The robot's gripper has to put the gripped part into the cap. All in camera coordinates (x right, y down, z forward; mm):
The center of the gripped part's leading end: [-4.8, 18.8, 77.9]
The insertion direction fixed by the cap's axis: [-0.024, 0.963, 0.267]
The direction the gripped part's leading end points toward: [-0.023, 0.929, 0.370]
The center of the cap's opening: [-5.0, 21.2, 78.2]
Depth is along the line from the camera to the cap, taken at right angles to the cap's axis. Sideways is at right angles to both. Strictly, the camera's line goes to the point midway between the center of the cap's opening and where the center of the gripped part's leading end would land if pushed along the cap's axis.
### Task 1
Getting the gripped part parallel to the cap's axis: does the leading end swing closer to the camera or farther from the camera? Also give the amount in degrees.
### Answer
closer, 6°

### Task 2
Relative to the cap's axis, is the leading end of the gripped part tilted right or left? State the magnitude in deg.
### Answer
0°

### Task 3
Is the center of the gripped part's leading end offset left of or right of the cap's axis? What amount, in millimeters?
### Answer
right, 0.2 mm
